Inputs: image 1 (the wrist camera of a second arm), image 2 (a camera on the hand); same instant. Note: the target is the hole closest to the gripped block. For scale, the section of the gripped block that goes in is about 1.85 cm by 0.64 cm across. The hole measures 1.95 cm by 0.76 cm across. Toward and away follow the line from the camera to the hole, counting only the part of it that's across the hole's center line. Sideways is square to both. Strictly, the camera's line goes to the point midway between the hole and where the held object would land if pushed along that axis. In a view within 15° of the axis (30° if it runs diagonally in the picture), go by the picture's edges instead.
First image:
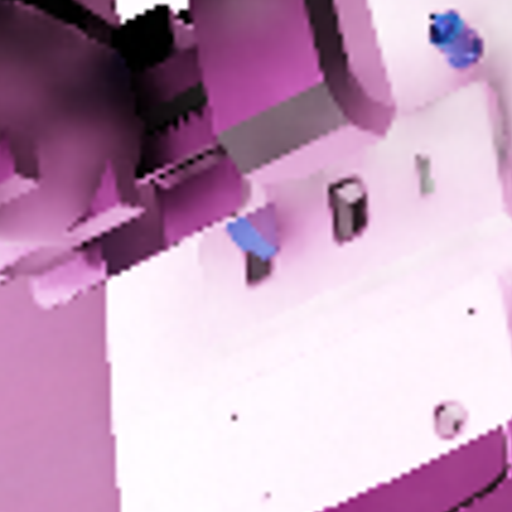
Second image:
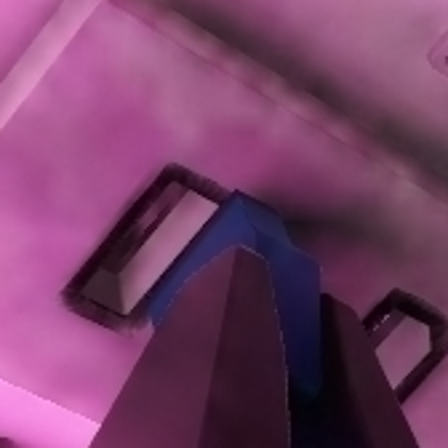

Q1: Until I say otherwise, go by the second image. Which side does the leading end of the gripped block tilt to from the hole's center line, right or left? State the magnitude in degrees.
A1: 0.8 deg left
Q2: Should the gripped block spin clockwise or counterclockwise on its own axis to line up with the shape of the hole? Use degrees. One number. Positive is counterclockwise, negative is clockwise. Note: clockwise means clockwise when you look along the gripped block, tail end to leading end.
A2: -1.3
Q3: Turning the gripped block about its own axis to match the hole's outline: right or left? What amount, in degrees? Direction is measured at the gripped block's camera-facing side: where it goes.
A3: 1.3 deg right
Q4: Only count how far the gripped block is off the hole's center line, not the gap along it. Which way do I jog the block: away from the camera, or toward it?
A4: toward
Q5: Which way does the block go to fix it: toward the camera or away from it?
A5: Toward the camera, 2.2 mm.
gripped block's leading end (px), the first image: (270, 232)
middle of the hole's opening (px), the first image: (258, 251)
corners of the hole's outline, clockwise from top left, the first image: (246, 229), (264, 221), (269, 274), (251, 283)
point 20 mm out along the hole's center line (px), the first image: (220, 224)
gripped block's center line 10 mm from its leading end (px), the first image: (251, 217)
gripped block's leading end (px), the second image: (211, 256)
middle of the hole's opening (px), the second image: (149, 251)
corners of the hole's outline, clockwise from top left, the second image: (172, 179), (223, 207), (126, 320), (76, 296)
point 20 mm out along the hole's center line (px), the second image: (175, 364)
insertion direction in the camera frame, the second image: [-0.16, -0.44, 0.88]
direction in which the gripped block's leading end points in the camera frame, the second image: [-0.17, -0.42, 0.89]
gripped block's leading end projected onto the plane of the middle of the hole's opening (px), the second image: (210, 250)
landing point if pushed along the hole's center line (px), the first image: (272, 233)
